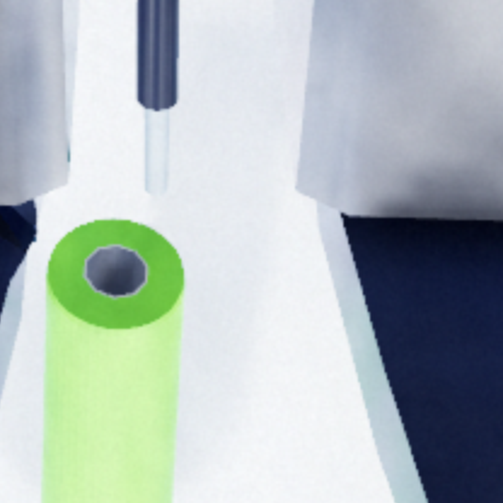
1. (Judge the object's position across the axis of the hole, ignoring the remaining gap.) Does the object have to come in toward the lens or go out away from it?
in

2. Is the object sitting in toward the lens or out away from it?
out

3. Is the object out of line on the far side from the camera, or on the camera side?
On the far side from the camera, 2 mm.

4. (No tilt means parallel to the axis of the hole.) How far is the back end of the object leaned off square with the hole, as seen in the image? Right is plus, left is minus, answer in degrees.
-2°

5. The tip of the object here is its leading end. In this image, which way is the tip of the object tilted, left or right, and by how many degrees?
Right, 2 degrees

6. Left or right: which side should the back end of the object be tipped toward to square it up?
Right

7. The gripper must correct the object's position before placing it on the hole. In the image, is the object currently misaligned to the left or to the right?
To the right

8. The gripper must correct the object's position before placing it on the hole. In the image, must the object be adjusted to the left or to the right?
To the left

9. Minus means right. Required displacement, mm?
4 mm
